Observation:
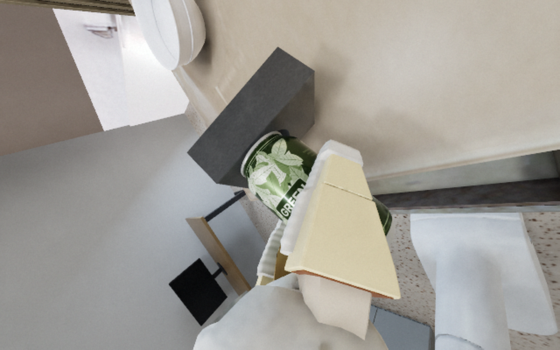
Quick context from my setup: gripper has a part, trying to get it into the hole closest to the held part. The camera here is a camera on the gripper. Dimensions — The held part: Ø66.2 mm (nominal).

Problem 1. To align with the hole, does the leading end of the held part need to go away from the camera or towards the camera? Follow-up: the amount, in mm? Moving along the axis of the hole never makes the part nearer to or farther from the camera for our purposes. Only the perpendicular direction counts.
Hard to tell from this view: probably between 17.0 mm away and 31.0 mm away. A closer look or another angle would help.
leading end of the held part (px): (261, 154)
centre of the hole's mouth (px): (268, 155)
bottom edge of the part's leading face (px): (243, 175)
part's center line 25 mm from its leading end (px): (280, 170)
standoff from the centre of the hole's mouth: 2.7 mm
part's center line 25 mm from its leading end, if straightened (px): (280, 171)
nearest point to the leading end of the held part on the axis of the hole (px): (269, 157)
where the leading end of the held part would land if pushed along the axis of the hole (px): (259, 152)
